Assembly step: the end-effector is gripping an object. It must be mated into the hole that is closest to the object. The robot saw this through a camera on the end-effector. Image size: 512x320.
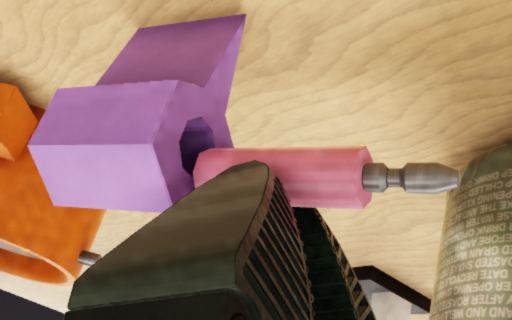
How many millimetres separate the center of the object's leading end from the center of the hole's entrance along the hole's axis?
1.7 mm
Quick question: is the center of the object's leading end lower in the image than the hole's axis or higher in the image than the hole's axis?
lower
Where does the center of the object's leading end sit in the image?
(207, 175)
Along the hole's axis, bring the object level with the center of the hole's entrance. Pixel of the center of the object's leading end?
(201, 175)
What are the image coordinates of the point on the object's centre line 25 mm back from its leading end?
(306, 176)
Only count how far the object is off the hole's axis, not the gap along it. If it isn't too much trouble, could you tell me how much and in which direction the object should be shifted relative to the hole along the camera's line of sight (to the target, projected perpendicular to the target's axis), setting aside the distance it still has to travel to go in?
1.5 mm toward the camera
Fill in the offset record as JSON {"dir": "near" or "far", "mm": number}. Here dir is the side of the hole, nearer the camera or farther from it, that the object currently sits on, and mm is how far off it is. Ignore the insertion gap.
{"dir": "far", "mm": 1.5}
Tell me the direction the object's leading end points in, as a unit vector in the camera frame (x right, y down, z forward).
[-0.88, 0.00, 0.48]
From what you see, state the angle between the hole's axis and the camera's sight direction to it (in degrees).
55.6
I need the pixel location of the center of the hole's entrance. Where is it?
(198, 148)
